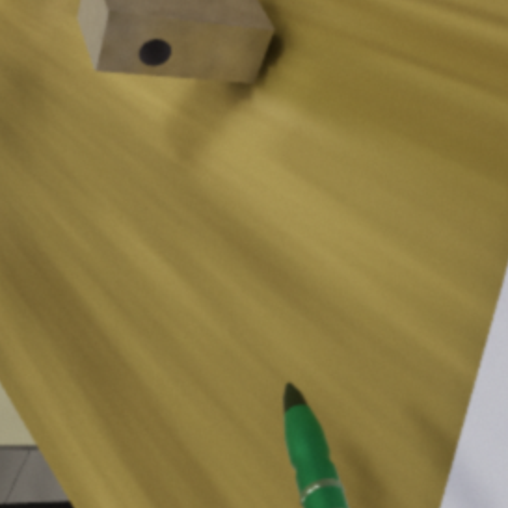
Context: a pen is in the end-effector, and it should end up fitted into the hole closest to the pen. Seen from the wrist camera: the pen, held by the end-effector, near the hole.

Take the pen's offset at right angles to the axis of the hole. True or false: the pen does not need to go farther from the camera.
True

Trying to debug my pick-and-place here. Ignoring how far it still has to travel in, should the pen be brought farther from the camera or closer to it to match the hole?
Closer

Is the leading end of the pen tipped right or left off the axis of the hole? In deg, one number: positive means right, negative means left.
4

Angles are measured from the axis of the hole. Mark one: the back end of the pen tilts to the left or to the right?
left

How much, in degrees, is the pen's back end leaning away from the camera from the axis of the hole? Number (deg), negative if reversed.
-15

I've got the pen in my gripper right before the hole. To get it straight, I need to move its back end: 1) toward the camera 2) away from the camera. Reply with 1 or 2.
2
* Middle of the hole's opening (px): (155, 52)
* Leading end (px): (288, 384)
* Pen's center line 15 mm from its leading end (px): (304, 436)
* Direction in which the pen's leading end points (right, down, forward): [-0.29, -0.57, 0.77]

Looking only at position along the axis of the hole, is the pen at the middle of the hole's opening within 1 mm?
No
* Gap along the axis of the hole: 123 mm
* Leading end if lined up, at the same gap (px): (287, 374)
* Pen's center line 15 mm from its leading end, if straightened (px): (312, 442)
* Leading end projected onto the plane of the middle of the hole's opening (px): (158, 65)
